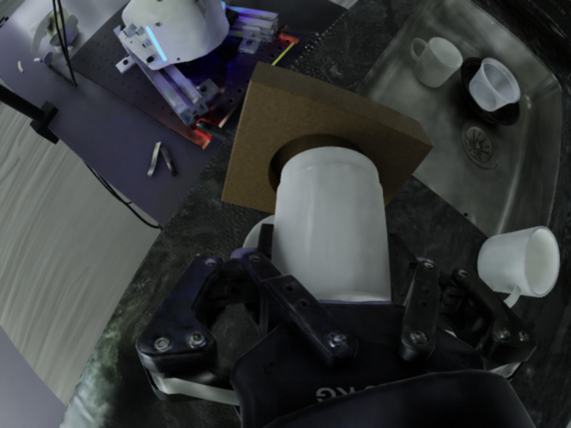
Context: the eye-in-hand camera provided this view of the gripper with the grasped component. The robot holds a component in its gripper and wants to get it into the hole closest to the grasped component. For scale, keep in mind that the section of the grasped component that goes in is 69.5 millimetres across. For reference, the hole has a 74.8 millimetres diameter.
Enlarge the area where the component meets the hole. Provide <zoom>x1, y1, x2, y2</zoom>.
<zoom>190, 50, 480, 340</zoom>
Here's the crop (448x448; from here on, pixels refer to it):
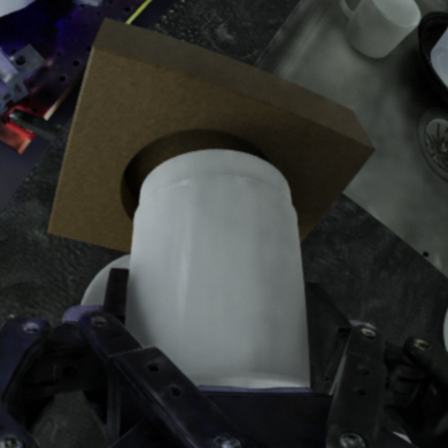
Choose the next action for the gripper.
Swing the component's back end 3° right and 12° toward the camera, pivoting on its leading end. Move the component 7.3 mm left and 7.4 mm away from the camera. Then slide it straight in.
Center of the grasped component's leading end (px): [215, 197]
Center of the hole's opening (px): [199, 195]
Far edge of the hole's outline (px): [203, 247]
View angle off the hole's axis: 42°
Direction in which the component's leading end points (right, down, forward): [0.07, -0.88, 0.47]
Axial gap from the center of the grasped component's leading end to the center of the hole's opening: 10.2 mm
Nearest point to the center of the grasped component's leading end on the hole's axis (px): [199, 210]
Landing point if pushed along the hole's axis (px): [213, 182]
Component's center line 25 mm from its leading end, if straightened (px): [218, 238]
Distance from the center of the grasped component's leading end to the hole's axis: 10.4 mm
